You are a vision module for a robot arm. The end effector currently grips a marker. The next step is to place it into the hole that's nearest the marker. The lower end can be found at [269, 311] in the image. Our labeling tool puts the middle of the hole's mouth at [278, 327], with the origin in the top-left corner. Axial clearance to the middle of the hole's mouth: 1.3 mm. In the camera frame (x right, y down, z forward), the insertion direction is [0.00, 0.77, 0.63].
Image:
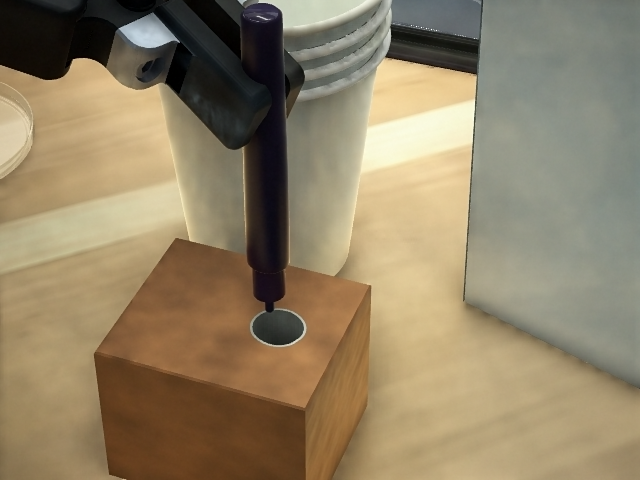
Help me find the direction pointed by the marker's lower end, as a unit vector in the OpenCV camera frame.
[0.01, 0.78, 0.62]

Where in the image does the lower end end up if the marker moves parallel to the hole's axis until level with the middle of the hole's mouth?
[269, 315]

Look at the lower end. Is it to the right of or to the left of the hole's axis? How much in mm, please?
Left, 2 mm

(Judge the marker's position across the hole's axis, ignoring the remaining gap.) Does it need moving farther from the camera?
No.

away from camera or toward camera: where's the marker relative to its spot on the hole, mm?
away from camera, 5 mm
